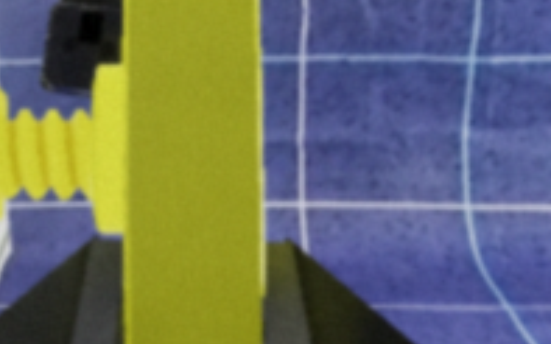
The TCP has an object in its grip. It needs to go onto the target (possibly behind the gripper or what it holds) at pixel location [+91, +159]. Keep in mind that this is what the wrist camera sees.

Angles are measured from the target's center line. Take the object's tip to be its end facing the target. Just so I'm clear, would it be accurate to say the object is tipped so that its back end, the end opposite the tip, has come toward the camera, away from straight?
Yes

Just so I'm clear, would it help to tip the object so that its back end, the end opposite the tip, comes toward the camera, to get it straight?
No

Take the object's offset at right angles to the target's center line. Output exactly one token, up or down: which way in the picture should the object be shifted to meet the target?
down

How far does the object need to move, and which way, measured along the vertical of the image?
2.8 mm toward the bottom
